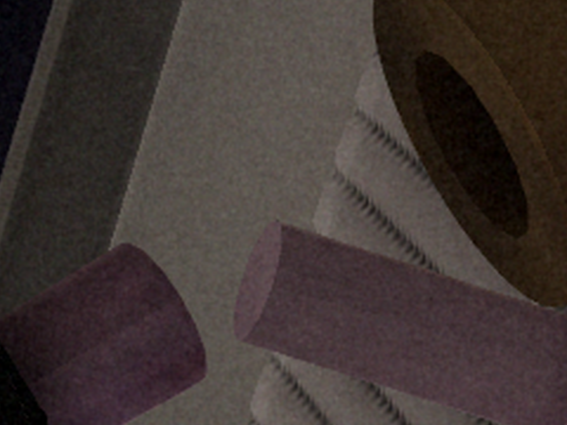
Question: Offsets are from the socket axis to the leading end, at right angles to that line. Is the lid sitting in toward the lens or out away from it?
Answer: out

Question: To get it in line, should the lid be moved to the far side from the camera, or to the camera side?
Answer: To the camera side, 4 mm.

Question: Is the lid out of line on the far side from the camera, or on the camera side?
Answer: On the far side from the camera, 4 mm.

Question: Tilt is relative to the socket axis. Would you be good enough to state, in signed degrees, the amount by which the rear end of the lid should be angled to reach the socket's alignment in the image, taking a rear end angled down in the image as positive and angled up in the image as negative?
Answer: -2°

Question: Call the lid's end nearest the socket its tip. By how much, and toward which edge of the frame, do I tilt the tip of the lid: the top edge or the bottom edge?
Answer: 2° toward the bottom edge
